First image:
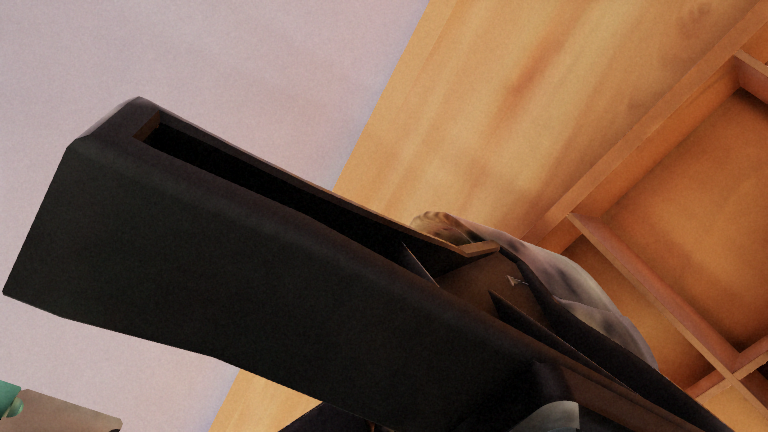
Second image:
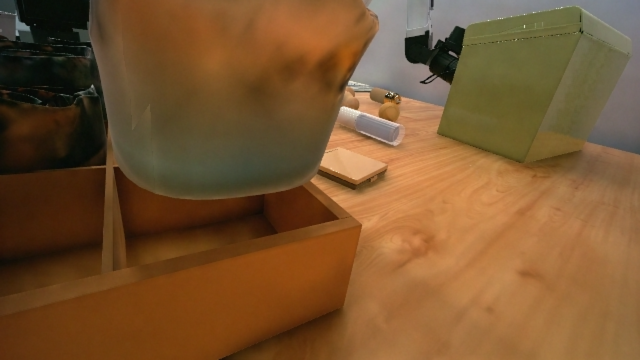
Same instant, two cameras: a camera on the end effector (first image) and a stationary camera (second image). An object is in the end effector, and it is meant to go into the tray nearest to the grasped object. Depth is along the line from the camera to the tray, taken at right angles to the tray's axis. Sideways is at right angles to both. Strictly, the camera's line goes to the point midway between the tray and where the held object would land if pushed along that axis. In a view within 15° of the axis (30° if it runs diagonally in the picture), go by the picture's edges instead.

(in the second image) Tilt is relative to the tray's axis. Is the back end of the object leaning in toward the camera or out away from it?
toward
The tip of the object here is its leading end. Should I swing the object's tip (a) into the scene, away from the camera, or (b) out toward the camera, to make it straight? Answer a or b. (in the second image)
b
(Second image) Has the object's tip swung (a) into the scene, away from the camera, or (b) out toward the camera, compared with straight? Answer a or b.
a
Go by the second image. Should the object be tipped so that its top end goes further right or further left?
left
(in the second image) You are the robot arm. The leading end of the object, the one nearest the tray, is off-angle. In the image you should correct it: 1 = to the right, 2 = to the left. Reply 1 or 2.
1
